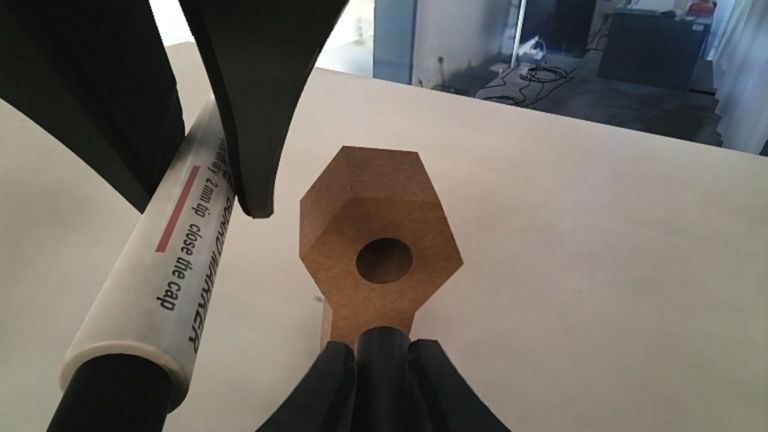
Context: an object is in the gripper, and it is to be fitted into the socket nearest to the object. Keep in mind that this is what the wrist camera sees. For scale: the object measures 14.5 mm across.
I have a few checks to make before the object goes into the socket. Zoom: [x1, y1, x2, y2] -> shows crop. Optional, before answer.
[230, 132, 530, 432]
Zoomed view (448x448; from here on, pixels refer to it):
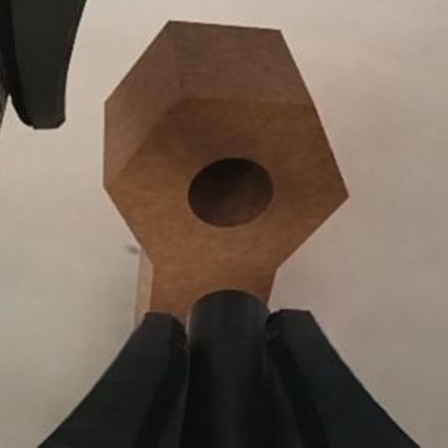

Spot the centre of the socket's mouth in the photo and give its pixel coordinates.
(230, 193)

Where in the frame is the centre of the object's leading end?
(229, 319)

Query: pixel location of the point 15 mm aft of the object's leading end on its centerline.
(228, 393)

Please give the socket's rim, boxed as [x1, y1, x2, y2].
[187, 157, 273, 227]

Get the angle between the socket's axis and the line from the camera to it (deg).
38

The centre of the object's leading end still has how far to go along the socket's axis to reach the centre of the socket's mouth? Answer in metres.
0.0239 m

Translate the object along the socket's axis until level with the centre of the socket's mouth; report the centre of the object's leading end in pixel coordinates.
(213, 229)

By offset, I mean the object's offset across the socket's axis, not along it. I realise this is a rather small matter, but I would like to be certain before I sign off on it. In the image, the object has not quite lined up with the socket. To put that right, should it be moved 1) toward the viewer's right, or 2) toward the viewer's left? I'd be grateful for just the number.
1

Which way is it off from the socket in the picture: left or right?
Left

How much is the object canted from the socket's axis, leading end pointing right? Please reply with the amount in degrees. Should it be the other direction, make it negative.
9

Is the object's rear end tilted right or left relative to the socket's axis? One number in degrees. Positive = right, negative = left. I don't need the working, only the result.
-9

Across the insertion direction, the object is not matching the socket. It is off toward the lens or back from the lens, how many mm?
Back from the lens, 7.8 mm.

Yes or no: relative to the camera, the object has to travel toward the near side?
Yes
